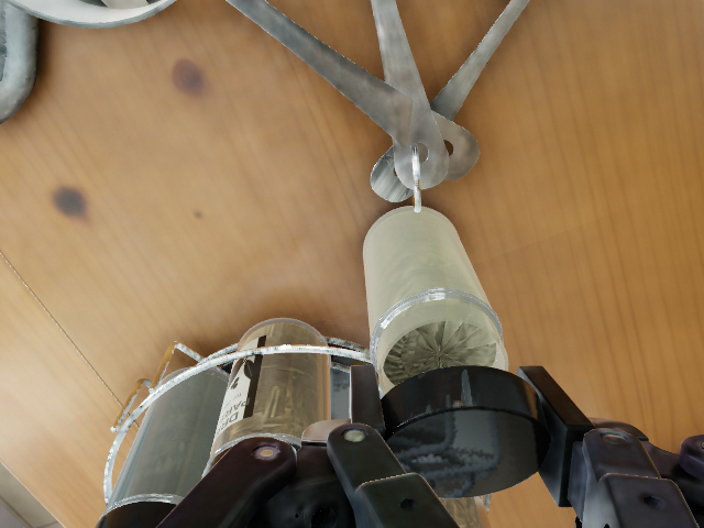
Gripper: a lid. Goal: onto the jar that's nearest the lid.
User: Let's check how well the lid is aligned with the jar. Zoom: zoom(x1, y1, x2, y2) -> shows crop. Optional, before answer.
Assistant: zoom(300, 268, 560, 528)
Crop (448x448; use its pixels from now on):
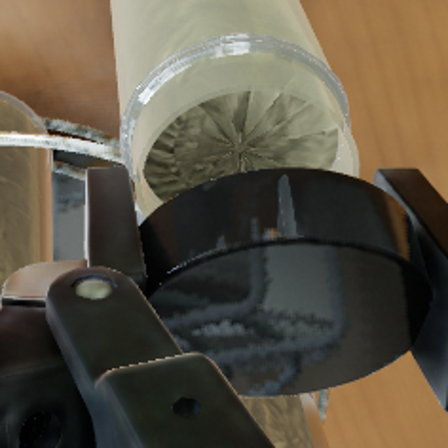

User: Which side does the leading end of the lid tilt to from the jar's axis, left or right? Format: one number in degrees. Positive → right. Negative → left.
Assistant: 4

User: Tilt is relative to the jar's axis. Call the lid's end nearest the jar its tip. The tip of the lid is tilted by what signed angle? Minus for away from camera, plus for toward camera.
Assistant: +14°

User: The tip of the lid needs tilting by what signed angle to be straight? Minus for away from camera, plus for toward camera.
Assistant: -14°

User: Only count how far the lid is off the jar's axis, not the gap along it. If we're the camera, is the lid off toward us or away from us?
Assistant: toward us

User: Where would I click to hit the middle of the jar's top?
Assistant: (247, 180)

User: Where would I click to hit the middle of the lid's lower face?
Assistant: (268, 255)

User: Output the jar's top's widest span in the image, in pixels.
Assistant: 228

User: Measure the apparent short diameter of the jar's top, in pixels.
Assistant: 179

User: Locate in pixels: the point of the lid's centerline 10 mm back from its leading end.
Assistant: (278, 313)

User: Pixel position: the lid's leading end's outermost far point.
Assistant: (289, 326)

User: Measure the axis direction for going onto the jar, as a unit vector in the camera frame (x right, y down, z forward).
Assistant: [-0.02, -0.45, 0.89]

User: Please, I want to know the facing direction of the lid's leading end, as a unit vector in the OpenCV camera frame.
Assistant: [-0.01, -0.66, 0.75]

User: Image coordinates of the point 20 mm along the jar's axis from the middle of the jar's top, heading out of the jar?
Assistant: (267, 258)

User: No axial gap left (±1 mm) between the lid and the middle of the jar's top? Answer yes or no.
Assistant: no

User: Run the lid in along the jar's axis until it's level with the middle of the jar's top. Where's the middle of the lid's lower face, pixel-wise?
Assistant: (245, 170)
